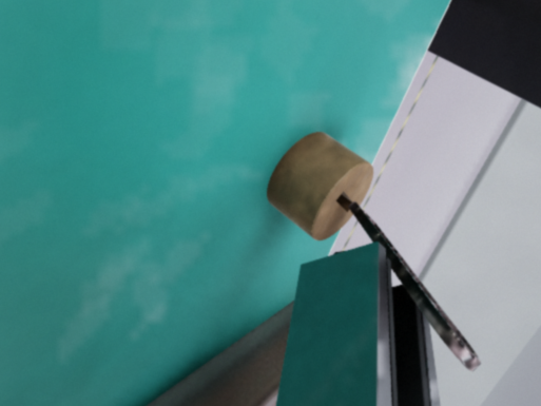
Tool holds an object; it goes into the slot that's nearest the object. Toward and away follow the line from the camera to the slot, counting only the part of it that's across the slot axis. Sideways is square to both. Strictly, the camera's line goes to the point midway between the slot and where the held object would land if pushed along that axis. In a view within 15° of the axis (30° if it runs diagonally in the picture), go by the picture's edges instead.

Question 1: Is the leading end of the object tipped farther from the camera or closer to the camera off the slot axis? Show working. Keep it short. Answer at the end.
If it were straight, the object would be seen about 74° from end-on
It's seen about 46° from end-on
Its tail end leans 74 - 46 = 28° closer to the camera, so its leading end points farther from the camera
Final answer: Farther
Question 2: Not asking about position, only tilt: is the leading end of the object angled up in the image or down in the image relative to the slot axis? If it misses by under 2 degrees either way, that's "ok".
Up
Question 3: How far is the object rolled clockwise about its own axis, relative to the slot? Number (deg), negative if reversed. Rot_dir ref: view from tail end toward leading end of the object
1
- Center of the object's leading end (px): [362, 215]
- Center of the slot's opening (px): [345, 202]
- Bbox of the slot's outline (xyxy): [335, 191, 354, 212]
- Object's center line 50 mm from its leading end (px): [457, 343]
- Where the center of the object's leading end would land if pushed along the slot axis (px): [344, 202]
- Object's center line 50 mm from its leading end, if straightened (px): [499, 315]
